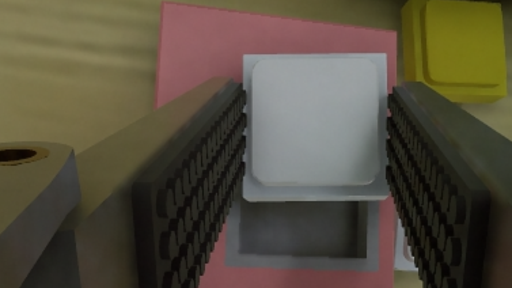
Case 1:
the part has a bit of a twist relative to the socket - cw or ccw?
ccw
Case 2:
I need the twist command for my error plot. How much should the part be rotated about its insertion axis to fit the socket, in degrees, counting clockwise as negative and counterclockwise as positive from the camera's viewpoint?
-3°
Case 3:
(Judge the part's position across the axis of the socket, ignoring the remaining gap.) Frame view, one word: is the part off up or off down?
up
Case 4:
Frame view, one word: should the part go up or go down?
down
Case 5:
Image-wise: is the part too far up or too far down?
Too far up
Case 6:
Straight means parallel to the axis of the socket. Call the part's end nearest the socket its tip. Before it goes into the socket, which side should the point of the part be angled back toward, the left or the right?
It should be angled back toward the left.
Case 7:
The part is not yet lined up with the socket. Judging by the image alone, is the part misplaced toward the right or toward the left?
Toward the left
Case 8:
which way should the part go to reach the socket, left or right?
right
